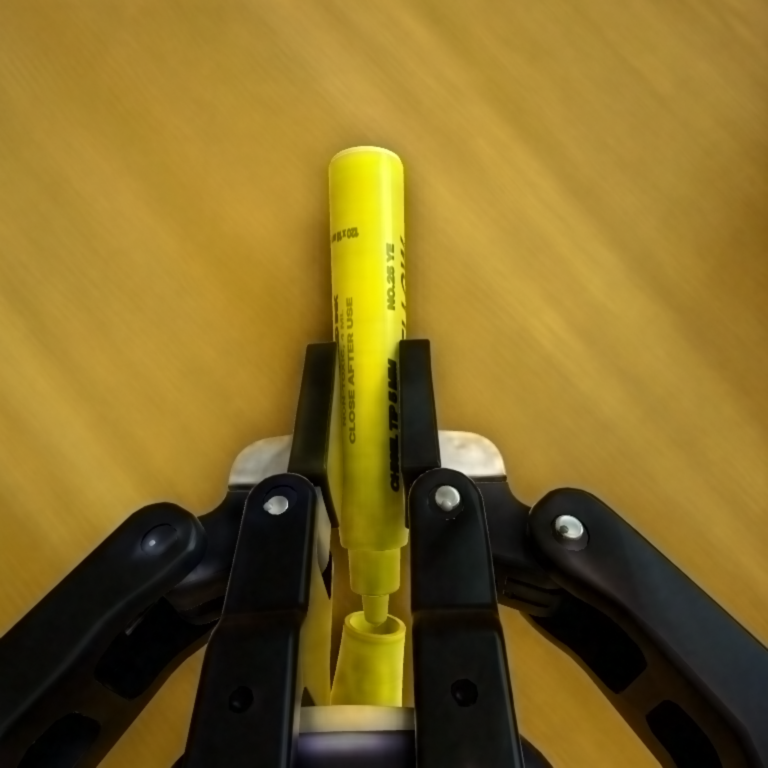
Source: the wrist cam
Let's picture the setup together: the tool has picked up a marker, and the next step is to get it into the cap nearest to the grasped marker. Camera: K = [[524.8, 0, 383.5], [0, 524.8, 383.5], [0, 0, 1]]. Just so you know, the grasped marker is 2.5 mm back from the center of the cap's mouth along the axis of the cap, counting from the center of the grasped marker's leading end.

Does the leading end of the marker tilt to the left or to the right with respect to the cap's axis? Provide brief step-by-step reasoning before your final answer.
Leading end at (376, 627)
50 mm back along its center line: (371, 410)
If it were straight, that would be at (401, 412)
The difference has a component of 30.1 px to the left
At about 4.24 px/mm, that's 30.1 / 4.24 = 7.1 mm
Its rear end leans asin(7.1 / 50) = 8° that way, so its leading end points to the right
So: Right
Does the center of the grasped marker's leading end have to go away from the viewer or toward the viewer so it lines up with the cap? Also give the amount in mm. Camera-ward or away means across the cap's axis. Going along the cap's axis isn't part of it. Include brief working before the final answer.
Leading end at (376, 627), cap at (375, 623)
Gap along the axis ≈ 2.5 mm
Pushed straight in, it lands at (374, 638)
Its miss has a component of 15.2 px toward the viewer
Scale that way ≈ 1.8 px/mm
Offset = 15.2 / 1.8 = 8.4 mm
So: 8.4 mm away
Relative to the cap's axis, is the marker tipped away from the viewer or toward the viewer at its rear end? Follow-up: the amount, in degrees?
1° away
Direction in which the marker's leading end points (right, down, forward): [0.02, 1.00, -0.07]
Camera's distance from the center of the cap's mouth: 14.2 cm
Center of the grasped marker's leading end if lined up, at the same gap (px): (376, 613)
